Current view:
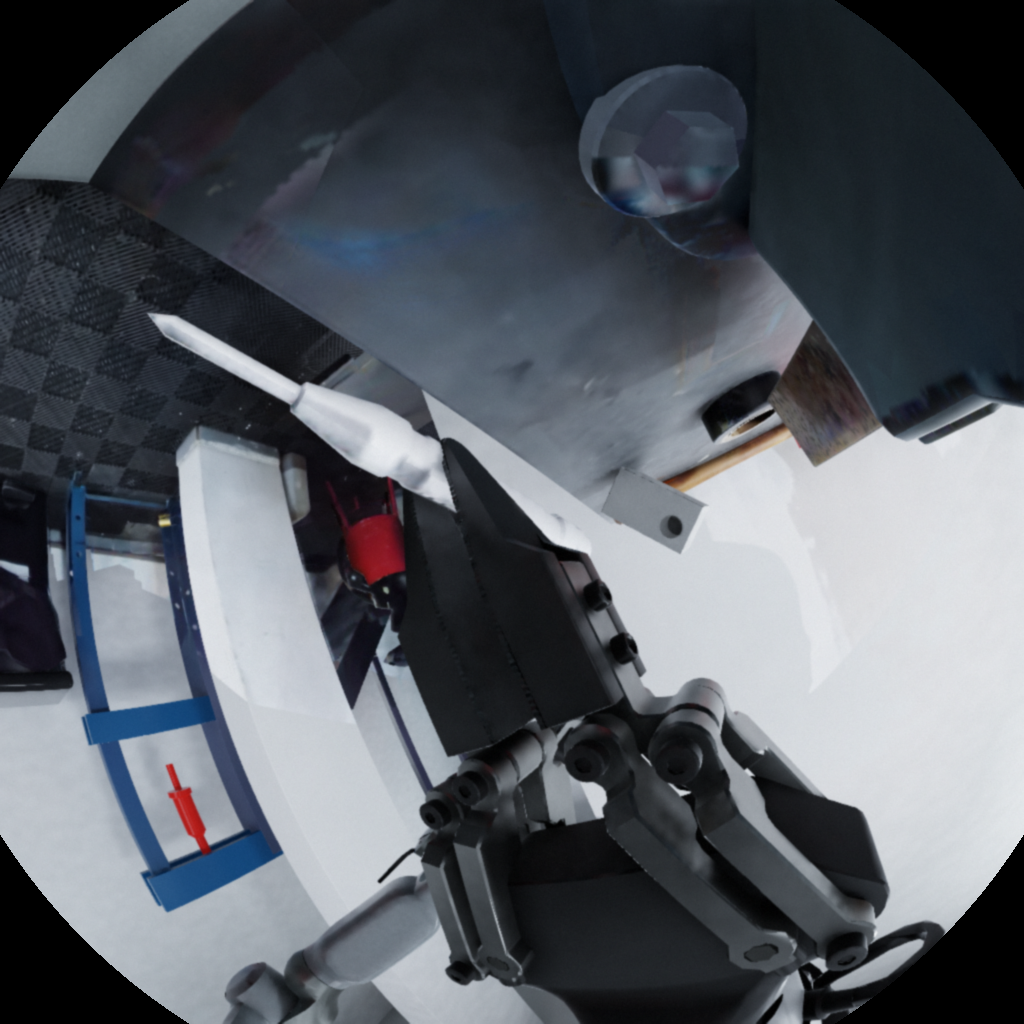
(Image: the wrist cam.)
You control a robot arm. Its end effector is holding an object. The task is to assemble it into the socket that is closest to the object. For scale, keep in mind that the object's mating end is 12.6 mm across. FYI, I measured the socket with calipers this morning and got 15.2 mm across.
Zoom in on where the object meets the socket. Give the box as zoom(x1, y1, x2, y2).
zoom(550, 440, 760, 650)
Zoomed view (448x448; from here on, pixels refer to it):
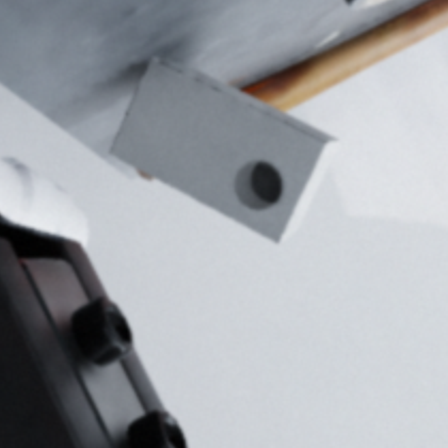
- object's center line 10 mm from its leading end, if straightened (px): [36, 247]
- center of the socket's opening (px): [258, 185]
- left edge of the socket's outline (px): [233, 184]
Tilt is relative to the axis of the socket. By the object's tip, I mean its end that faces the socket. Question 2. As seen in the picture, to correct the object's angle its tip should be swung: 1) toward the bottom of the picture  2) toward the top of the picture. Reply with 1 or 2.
2
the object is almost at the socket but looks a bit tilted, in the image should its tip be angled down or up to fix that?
its tip should be angled up.
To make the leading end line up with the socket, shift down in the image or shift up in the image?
down
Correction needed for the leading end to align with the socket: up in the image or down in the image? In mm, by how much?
1.9 mm down
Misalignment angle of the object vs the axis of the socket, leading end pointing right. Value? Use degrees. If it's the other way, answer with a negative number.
8
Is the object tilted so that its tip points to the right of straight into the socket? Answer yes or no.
yes
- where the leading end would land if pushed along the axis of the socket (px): [258, 179]
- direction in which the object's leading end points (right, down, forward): [0.62, 0.34, 0.71]
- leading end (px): [64, 238]
